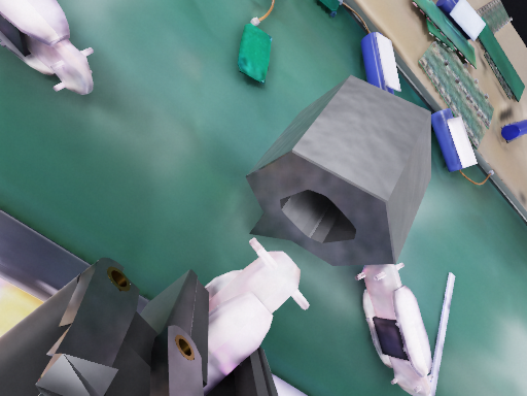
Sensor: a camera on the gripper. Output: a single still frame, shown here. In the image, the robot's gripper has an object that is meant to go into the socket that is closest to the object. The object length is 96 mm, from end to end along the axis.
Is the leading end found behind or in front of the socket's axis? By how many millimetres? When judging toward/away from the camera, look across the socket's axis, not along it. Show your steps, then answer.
Leading end at (291, 260), socket at (315, 218)
Gap along the axis ≈ 23.9 mm
Pushed straight in, it lands at (316, 219)
Its miss has a component of 0.2 px toward the viewer
Scale that way ≈ 1.14 px/mm
Offset = 0.2 / 1.14 = 0.2 mm
Answer: in front, 0.2 mm
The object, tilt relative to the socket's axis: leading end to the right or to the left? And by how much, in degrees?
right, 17°
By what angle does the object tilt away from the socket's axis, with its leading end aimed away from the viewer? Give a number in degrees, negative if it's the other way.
-20
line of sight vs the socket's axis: 59°
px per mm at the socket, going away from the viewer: 1.1
